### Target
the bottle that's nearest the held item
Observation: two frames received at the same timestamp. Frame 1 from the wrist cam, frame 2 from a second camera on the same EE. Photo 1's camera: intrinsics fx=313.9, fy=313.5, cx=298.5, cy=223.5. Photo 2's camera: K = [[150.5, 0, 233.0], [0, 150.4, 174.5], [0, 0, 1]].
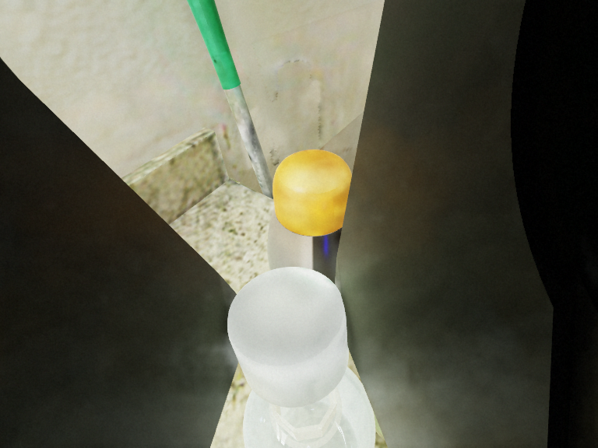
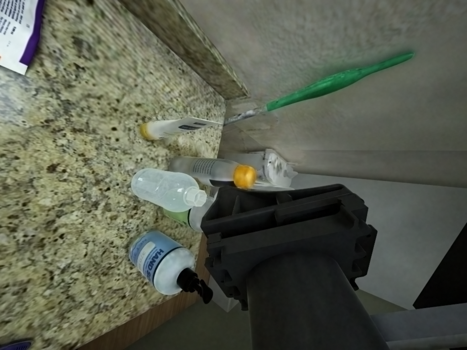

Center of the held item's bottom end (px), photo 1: x=295, y=350
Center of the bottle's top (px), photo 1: x=302, y=394
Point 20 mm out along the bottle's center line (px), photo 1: x=298, y=376
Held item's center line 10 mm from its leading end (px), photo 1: x=290, y=329
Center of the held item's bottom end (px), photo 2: x=220, y=202
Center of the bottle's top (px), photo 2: x=200, y=198
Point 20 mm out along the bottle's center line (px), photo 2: x=211, y=201
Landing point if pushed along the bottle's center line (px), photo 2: x=201, y=197
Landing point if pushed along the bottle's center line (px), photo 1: x=302, y=384
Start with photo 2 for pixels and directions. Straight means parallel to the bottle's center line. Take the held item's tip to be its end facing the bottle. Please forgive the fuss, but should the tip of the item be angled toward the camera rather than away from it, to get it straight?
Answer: No
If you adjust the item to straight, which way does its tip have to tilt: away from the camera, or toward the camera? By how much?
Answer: Away from the camera, 5 degrees
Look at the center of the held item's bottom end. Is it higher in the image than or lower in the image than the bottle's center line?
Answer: Higher
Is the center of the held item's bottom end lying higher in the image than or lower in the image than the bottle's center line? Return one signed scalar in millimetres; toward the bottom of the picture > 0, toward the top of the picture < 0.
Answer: -2
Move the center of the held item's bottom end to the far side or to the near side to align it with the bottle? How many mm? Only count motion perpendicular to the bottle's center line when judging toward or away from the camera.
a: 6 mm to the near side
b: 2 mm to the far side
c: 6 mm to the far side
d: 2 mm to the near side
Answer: d
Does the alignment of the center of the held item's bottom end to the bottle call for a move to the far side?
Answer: No
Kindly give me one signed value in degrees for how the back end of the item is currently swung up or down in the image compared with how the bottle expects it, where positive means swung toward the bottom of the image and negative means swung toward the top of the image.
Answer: -10°
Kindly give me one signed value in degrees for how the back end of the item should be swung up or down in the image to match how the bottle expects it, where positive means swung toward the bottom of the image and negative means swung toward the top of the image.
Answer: +10°
